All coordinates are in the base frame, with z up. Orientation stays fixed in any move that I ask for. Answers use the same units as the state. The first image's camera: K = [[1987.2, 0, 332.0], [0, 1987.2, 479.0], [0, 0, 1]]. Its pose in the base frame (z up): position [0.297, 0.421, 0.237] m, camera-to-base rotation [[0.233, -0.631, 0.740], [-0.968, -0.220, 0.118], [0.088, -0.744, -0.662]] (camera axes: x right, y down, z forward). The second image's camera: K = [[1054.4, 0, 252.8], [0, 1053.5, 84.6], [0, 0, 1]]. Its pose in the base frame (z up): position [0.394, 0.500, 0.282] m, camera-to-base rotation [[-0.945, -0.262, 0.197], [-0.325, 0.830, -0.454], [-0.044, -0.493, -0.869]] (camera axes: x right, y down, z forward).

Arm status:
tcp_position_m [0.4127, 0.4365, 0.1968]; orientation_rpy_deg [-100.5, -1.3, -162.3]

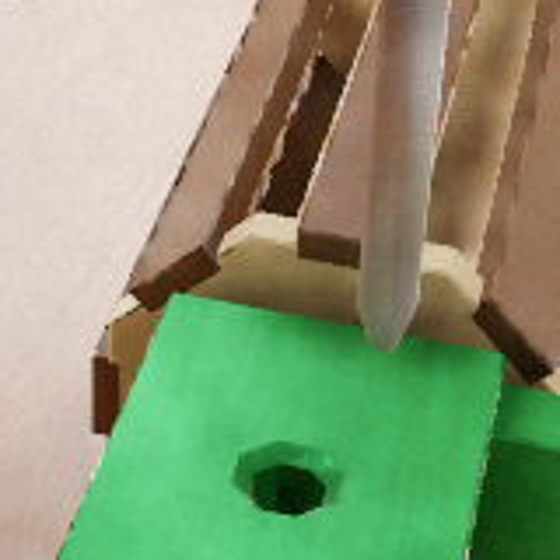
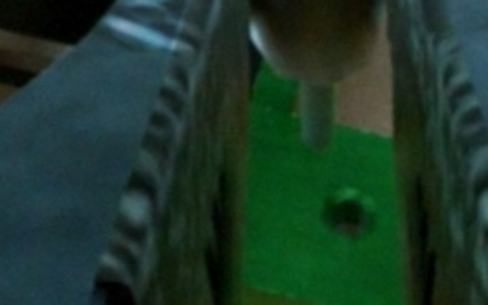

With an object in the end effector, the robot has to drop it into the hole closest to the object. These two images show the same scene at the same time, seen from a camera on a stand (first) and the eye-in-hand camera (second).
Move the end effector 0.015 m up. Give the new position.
[0.4127, 0.4365, 0.2118]
